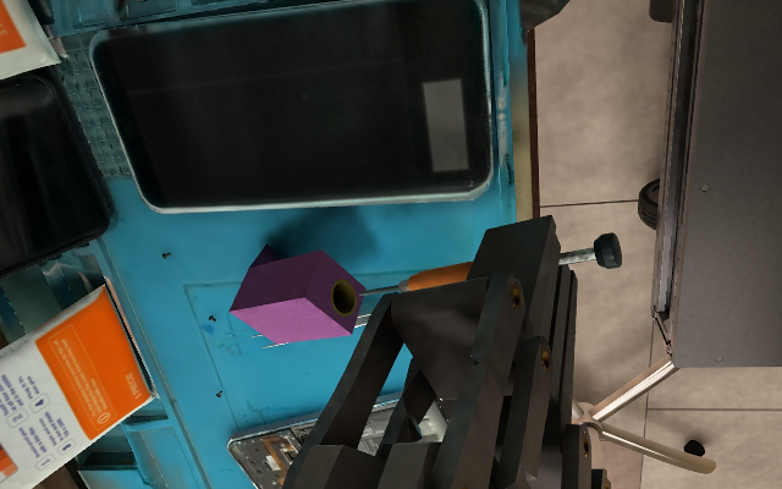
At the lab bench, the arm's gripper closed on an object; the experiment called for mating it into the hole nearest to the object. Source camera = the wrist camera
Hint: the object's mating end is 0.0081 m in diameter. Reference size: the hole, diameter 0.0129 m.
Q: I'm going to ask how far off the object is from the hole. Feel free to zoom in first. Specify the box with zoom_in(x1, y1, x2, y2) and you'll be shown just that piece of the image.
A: zoom_in(310, 230, 440, 360)
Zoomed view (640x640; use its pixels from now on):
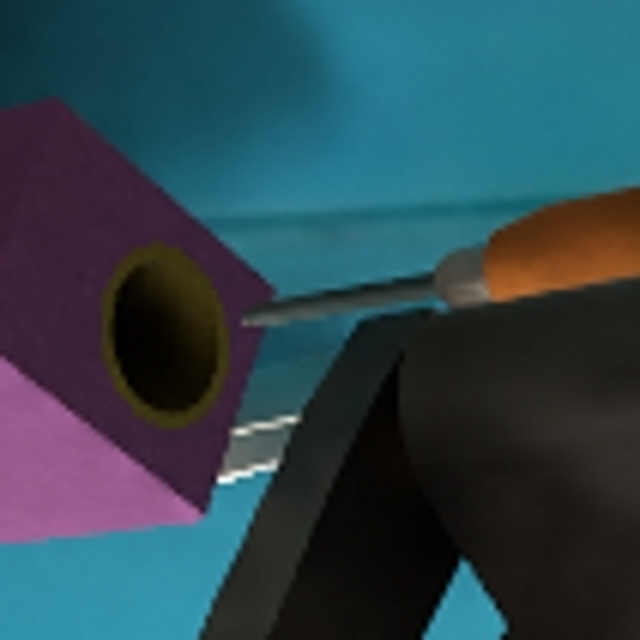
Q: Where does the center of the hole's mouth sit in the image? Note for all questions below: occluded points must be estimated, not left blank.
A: [166, 336]
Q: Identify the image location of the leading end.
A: [239, 318]
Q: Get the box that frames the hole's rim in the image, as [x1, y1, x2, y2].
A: [111, 259, 218, 413]
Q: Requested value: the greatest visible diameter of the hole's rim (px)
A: 157
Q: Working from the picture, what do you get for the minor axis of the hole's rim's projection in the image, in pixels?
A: 105
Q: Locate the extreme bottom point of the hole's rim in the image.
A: [179, 413]
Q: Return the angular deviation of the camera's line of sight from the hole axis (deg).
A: 47.5
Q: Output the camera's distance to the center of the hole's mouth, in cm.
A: 23.0 cm
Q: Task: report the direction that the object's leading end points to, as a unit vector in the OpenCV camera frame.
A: [-0.83, 0.19, 0.53]
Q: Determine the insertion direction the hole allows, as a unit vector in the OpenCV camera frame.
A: [-0.78, 0.18, 0.60]
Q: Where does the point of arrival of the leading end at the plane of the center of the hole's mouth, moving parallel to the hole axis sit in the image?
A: [164, 331]
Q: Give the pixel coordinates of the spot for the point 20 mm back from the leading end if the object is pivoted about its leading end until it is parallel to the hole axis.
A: [434, 284]
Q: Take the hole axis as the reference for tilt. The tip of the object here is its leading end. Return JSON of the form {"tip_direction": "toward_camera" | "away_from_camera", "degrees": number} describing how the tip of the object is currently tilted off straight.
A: {"tip_direction": "toward_camera", "degrees": 4.9}
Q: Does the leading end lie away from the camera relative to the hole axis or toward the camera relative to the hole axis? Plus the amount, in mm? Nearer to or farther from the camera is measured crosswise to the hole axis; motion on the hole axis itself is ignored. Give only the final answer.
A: 0.1 mm toward
